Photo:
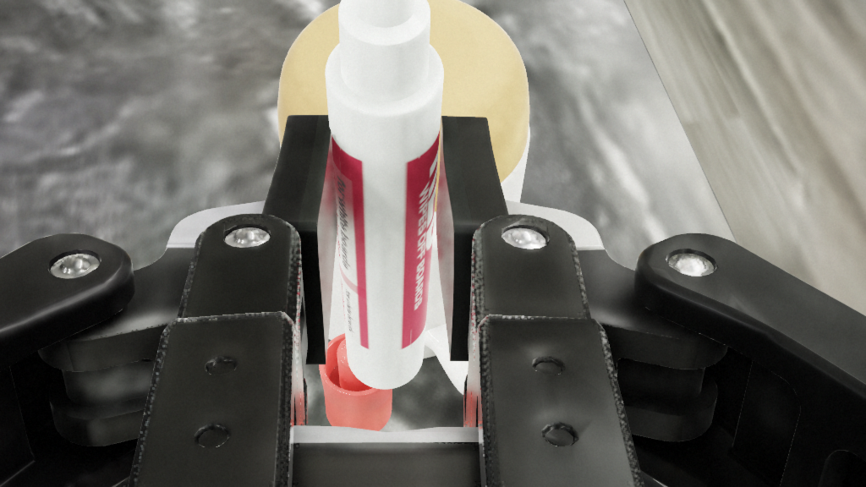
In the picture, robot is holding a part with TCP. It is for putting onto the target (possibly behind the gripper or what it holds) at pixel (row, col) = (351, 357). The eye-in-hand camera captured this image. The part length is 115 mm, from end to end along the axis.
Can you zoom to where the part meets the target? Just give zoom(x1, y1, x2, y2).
zoom(270, 230, 500, 460)
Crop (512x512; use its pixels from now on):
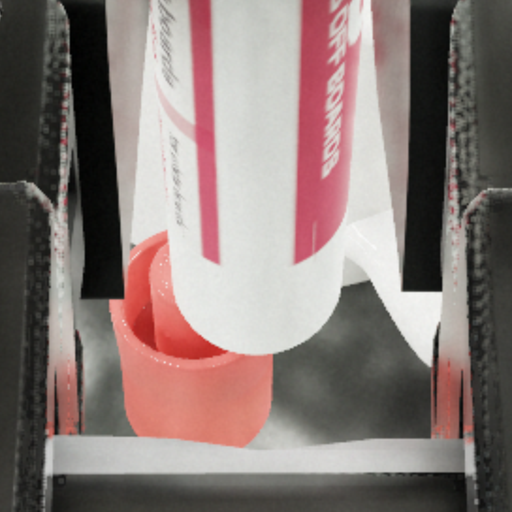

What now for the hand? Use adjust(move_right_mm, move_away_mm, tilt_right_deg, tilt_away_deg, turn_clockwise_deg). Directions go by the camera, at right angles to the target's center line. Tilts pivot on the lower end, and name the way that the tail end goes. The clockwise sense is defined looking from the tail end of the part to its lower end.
adjust(-6.5, 9.4, 1, 7, 0)
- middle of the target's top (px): [194, 269]
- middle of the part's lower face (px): [257, 279]
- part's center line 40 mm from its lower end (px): [256, 71]
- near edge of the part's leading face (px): [258, 357]
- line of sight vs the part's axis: 26°
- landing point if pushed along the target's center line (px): [256, 343]
